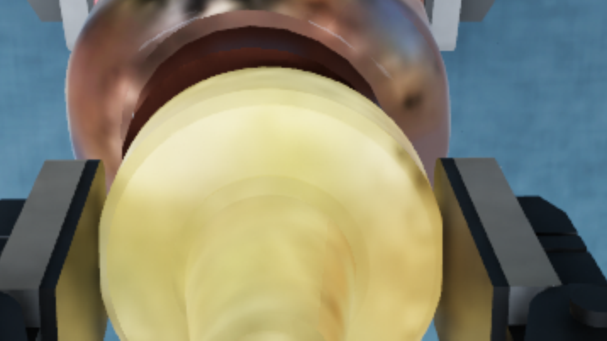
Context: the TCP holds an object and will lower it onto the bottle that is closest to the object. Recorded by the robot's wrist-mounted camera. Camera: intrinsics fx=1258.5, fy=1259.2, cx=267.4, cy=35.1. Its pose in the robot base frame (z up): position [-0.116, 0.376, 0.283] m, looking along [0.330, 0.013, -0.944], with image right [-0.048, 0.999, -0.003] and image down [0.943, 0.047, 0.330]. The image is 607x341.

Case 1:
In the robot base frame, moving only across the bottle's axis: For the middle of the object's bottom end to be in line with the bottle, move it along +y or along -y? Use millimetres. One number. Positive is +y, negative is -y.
-2.1

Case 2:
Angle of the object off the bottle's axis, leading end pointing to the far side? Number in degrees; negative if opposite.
11

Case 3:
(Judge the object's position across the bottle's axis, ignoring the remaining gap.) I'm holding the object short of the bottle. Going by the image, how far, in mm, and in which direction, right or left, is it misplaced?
2.0 mm, right

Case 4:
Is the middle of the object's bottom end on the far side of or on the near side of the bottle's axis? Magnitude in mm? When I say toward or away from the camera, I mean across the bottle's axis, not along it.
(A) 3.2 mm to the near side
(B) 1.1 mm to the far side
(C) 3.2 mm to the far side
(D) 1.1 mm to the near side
C

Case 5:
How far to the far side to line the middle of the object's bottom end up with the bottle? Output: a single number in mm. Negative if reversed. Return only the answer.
-3.2

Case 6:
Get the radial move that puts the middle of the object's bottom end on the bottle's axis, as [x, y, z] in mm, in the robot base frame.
[-3.1, -2.1, 0.0]

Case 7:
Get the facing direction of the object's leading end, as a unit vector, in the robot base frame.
[0.18, 0.01, -0.98]

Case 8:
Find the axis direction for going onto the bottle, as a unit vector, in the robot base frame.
[0.00, 0.00, -1.00]
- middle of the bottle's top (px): (256, 177)
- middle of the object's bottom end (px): (270, 225)
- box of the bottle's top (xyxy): [121, 49, 392, 296]
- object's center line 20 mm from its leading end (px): (270, 278)
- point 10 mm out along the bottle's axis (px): (255, 211)
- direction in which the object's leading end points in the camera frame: [0.00, -0.15, 0.99]
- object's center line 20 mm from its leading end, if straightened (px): (270, 308)
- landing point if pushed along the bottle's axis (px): (270, 198)
